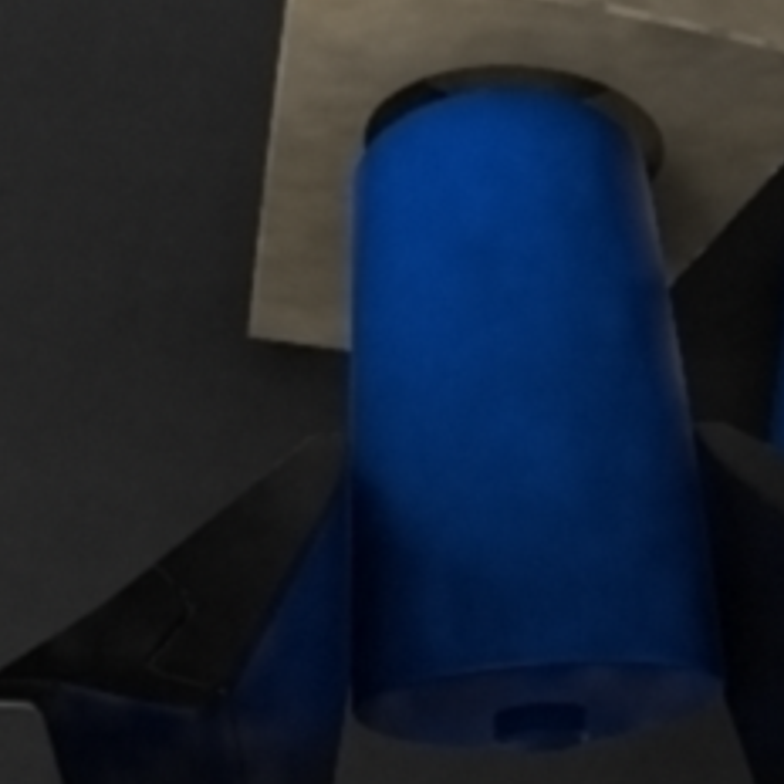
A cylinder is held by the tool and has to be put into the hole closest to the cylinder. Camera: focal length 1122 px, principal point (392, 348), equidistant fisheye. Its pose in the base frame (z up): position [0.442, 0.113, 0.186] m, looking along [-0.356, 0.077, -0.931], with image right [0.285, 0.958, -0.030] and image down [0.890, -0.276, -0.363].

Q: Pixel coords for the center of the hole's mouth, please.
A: (513, 153)
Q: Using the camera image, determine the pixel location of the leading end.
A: (498, 188)
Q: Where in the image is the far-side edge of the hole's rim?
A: (509, 224)
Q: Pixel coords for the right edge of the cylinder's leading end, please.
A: (644, 184)
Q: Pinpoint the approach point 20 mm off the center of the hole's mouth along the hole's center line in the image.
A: (505, 315)
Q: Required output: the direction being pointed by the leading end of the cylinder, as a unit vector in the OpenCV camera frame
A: [-0.02, -0.86, 0.52]
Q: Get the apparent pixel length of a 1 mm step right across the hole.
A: 8.8
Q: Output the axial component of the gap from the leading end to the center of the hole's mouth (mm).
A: 4.4
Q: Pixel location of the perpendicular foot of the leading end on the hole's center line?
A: (511, 187)
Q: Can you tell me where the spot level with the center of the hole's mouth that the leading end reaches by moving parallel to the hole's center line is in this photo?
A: (499, 155)
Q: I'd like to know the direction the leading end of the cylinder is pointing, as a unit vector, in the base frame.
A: [-0.95, 0.26, -0.17]
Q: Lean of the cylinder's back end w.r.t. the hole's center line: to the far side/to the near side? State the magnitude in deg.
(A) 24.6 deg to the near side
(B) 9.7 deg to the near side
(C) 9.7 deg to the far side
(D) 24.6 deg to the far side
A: B
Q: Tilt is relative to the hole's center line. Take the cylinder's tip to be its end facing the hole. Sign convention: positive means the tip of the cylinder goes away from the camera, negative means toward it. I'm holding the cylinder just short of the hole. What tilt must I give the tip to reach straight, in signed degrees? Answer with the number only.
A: -9.7
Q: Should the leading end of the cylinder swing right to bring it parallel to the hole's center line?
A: Yes
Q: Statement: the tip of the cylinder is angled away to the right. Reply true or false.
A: false
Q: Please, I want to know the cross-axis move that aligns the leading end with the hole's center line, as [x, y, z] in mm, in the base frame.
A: [0.6, 1.4, 0.5]
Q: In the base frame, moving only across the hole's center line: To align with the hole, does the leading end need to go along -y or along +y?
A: +y
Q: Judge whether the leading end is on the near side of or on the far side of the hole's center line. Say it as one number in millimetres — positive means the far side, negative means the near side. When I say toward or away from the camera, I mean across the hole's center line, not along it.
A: 0.4
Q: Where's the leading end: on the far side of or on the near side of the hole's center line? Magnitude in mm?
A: 0.4 mm to the far side
